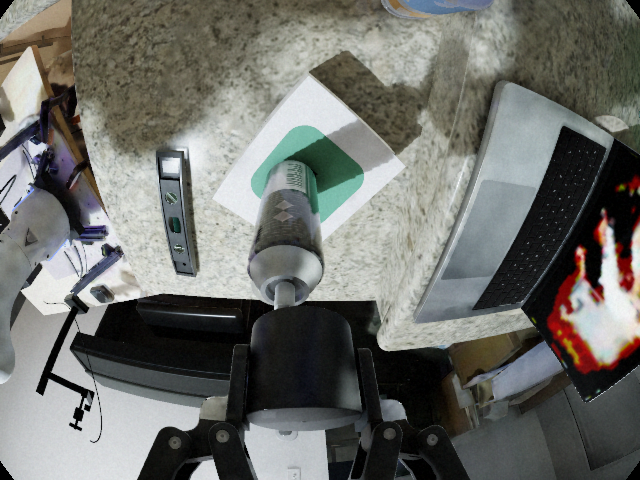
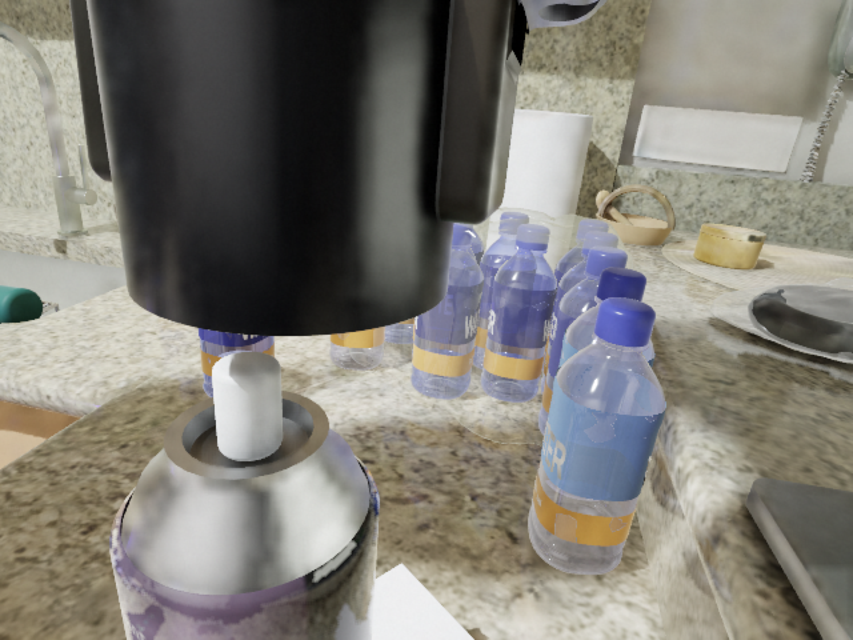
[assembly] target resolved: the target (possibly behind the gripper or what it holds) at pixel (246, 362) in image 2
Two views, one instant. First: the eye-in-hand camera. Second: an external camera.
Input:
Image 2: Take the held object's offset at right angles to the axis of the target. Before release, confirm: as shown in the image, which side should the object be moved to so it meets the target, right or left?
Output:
Left
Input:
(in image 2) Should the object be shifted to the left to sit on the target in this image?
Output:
Yes
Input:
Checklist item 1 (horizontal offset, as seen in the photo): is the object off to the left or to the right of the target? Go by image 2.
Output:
Right
